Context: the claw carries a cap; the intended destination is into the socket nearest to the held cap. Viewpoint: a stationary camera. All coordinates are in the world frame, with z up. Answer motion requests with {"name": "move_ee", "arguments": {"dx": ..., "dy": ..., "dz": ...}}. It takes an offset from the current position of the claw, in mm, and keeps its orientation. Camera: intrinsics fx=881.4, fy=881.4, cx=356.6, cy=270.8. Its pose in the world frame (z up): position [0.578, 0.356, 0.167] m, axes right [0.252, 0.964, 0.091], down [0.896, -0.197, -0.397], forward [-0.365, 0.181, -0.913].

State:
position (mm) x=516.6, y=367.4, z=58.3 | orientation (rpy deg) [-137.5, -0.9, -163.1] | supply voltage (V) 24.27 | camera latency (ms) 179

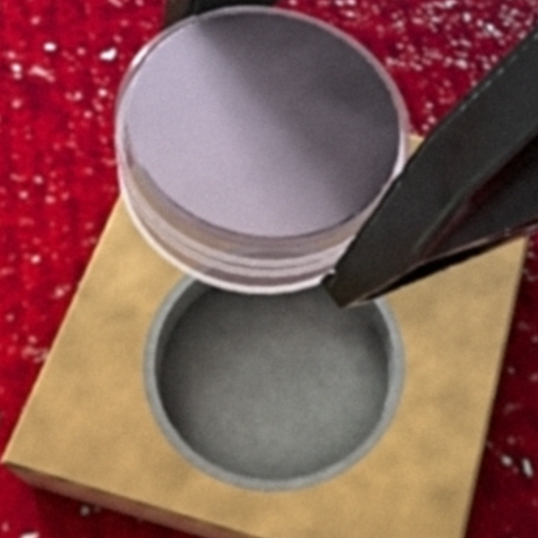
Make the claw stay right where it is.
{"name": "move_ee", "arguments": {"dx": 0.0, "dy": 0.0, "dz": 0.0}}

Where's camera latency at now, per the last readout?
179 ms
